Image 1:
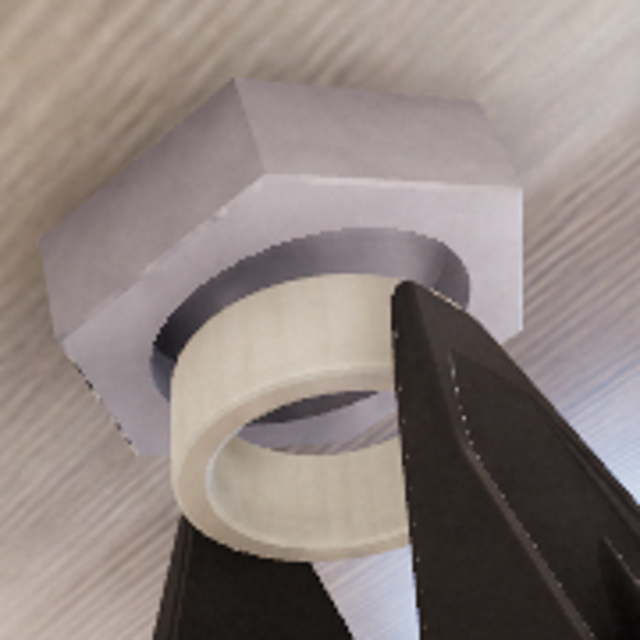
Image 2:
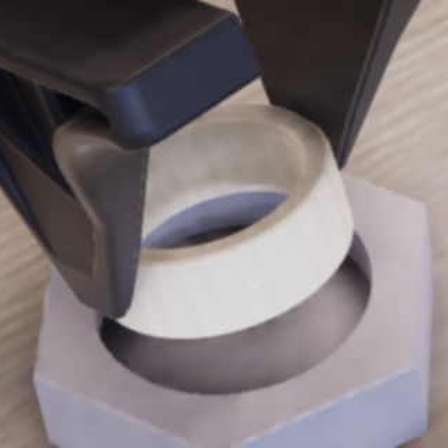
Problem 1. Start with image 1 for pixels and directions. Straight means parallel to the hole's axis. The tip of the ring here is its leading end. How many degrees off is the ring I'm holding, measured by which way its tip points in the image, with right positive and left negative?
9°

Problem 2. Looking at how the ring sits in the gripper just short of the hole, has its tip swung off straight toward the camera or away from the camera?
Its tip has swung 10° away from the camera.

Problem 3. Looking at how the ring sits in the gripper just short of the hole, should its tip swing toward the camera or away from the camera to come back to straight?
Its tip should swing 10° toward the camera.

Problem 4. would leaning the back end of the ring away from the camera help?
yes
